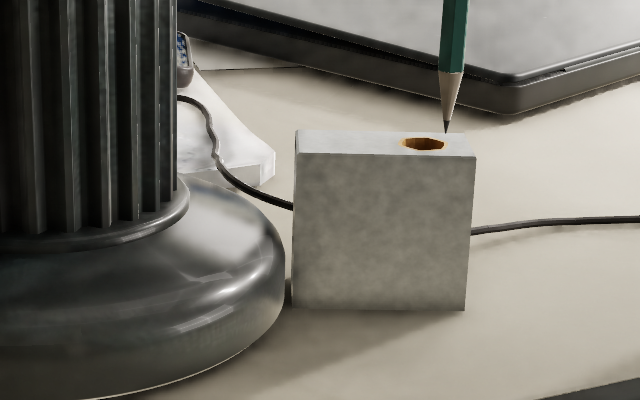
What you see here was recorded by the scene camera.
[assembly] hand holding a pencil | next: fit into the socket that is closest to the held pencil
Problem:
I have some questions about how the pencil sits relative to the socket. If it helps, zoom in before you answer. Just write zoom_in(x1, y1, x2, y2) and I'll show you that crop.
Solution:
zoom_in(360, 20, 530, 190)
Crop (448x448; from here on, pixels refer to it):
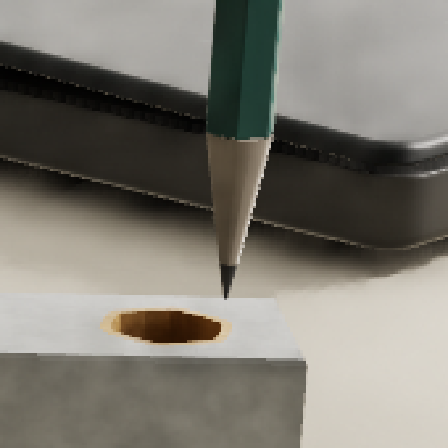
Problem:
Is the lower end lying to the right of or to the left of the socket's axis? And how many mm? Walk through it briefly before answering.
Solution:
Lower end at (225, 299), socket at (166, 326)
Gap along the axis ≈ 4.3 mm
Pushed straight in, it lands at (222, 338)
Its miss has a component of 57.3 px to the right
Scale that way ≈ 9.45 px/mm
Offset = 57.3 / 9.45 = 6.1 mm
=> 6.1 mm right
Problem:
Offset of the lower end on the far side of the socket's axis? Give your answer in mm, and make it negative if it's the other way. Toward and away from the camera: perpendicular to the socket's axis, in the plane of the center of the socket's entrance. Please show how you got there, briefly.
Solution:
Lower end at (225, 299), socket at (166, 326)
Gap along the axis ≈ 4.3 mm
Pushed straight in, it lands at (222, 338)
Its miss has a component of 8.9 px nearer to the camera
Scale that way ≈ 2.72 px/mm
Offset = 8.9 / 2.72 = 3.3 mm
=> -3.3
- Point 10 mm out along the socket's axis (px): (172, 235)
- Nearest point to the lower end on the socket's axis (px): (168, 287)
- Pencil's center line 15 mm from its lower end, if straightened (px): (235, 160)
